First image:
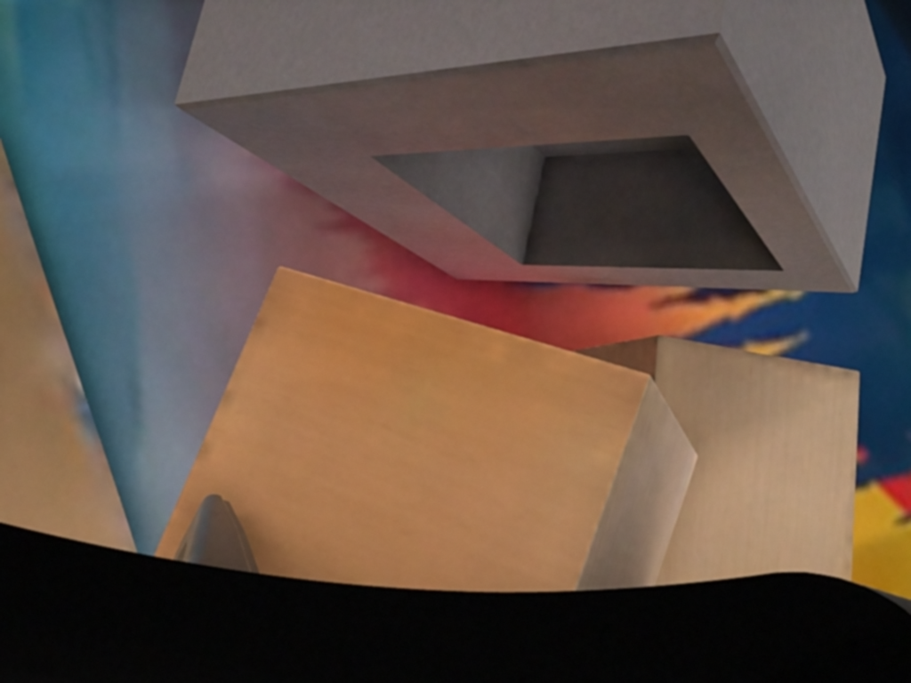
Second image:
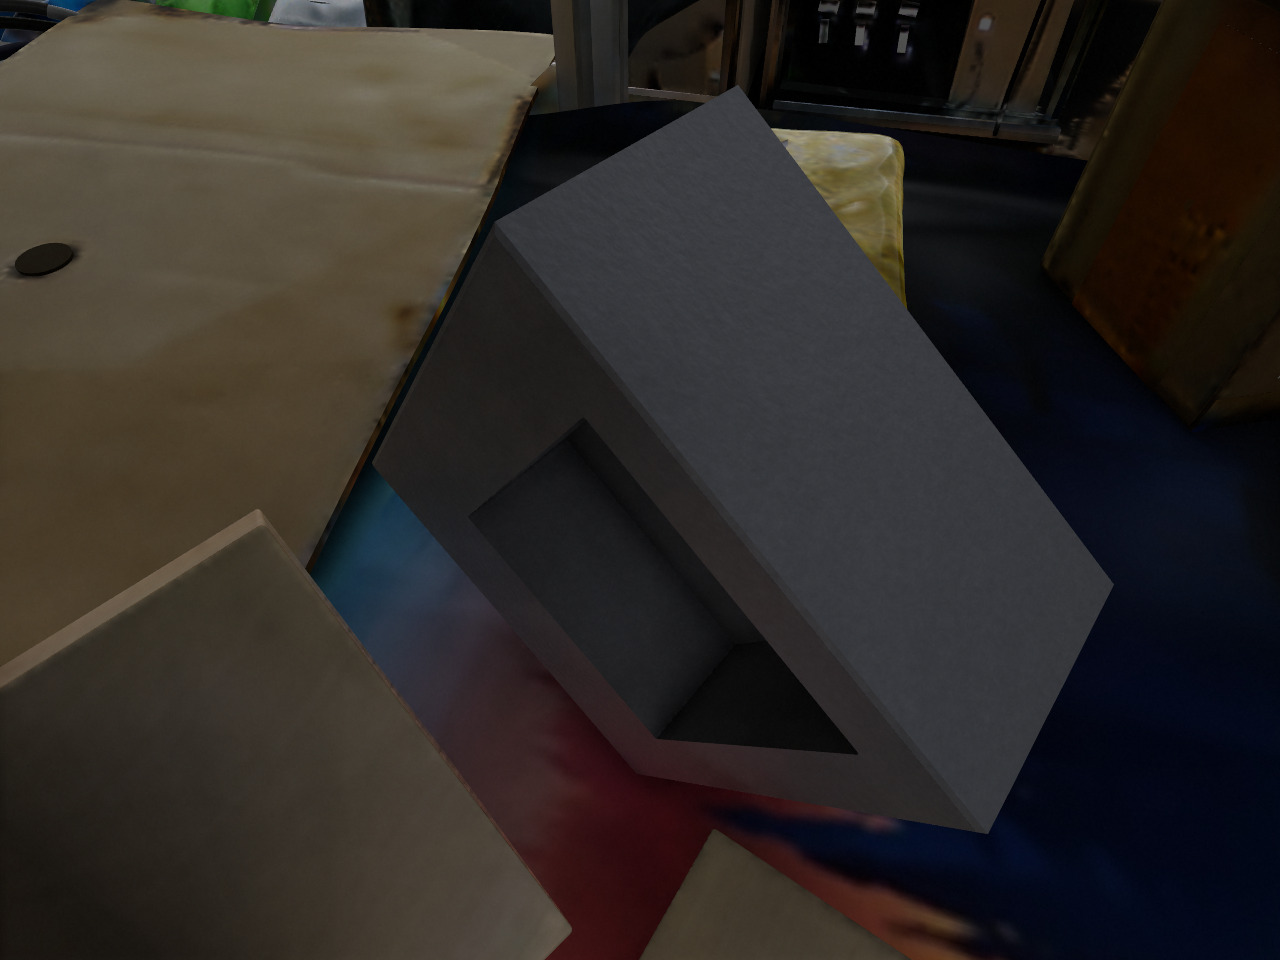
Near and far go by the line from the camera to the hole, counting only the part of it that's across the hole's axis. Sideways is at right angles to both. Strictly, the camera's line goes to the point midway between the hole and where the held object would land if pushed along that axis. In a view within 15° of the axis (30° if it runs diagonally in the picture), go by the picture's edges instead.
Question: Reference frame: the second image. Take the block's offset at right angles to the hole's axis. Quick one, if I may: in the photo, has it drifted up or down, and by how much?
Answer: Up, 18 mm
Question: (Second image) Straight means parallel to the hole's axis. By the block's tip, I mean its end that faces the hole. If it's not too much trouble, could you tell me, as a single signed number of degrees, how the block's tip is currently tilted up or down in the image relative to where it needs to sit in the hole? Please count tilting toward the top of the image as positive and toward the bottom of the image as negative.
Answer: -5°
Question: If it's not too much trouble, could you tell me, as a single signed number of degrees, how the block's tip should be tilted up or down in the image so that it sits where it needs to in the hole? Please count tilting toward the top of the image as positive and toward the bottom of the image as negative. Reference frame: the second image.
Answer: +5°
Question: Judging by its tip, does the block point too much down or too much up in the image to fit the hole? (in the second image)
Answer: down
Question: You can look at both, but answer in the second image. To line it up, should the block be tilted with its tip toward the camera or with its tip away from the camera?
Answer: Tilt it 7° with its tip away from the camera.
